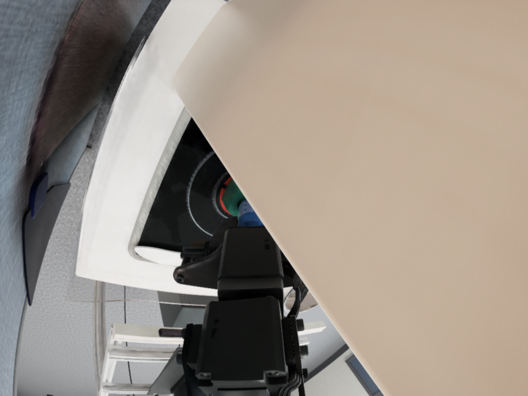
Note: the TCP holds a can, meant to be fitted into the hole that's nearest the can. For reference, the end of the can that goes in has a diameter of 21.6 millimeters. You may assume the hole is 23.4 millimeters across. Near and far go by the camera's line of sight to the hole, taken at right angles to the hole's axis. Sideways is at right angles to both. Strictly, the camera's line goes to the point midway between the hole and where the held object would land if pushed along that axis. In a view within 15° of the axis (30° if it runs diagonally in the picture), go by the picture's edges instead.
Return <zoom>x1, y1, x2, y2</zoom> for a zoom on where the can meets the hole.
<zoom>190, 150, 290, 250</zoom>
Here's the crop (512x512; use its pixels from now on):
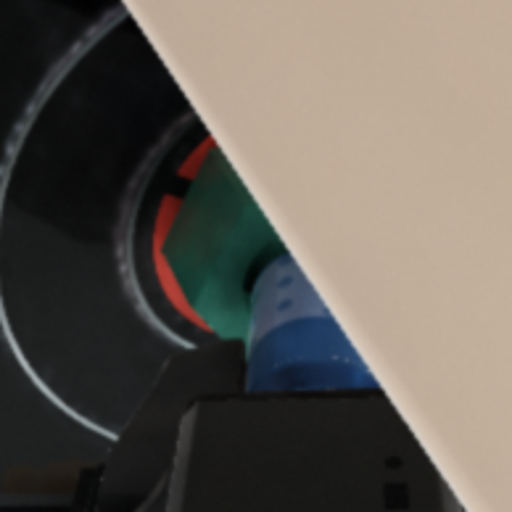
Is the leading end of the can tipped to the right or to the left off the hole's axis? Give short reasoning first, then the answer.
Leading end at (317, 297)
20 mm back along its center line: (317, 374)
If it were straight, that would be at (365, 368)
The difference has a component of 42.9 px to the left
At about 6.5 px/mm, that's 42.9 / 6.5 = 6.6 mm
Its rear end leans asin(6.6 / 20) = 19° that way, so its leading end points to the right
So: right
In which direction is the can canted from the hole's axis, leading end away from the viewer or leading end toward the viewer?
away
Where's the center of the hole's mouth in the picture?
(308, 280)
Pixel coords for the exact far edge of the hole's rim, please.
(336, 322)
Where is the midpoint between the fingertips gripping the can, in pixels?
(318, 381)
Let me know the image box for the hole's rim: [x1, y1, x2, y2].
[242, 220, 371, 337]
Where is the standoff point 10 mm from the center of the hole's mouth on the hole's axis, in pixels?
(330, 313)
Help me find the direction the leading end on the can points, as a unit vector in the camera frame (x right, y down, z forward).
[-0.04, -0.56, 0.83]
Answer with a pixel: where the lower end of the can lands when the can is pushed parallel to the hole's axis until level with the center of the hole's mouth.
(306, 281)
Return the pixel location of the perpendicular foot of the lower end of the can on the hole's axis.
(318, 295)
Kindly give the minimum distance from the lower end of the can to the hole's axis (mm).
0.4 mm
